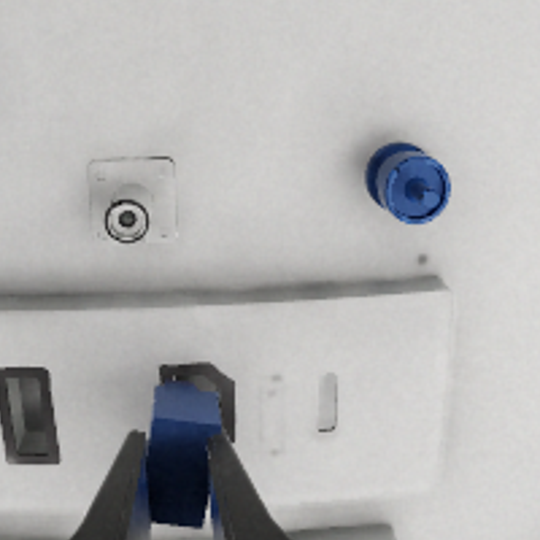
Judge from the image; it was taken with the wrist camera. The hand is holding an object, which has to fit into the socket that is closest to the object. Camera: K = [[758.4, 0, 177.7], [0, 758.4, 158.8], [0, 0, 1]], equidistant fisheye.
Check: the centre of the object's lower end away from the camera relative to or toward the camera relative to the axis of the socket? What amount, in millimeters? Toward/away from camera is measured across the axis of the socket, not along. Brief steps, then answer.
Leading end at (177, 418), socket at (198, 413)
Gap along the axis ≈ 2.0 mm
Pushed straight in, it lands at (177, 413)
Its miss has a component of 0.5 px toward the camera
Scale that way ≈ 4.07 px/mm
Offset = 0.5 / 4.07 = 0.1 mm
Answer: toward, 0.1 mm

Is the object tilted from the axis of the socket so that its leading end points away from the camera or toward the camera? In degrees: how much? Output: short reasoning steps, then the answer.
If it were straight, the object would be seen about 29° from end-on
It's seen about 22° from end-on
Its rear end leans 29 - 22 = 7° toward the camera, so its leading end points away from the camera
Answer: away, 7 degrees

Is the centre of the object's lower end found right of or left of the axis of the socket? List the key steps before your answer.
Leading end at (177, 418), socket at (198, 413)
Gap along the axis ≈ 2.0 mm
Pushed straight in, it lands at (177, 413)
Its miss has a component of 20.5 px left
Scale that way ≈ 4.74 px/mm
Offset = 20.5 / 4.74 = 4.3 mm
Answer: left
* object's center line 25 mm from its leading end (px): (178, 470)
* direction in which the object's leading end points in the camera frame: [-0.01, -0.05, 1.00]
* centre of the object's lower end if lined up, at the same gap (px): (198, 418)
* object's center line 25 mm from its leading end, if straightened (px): (176, 483)
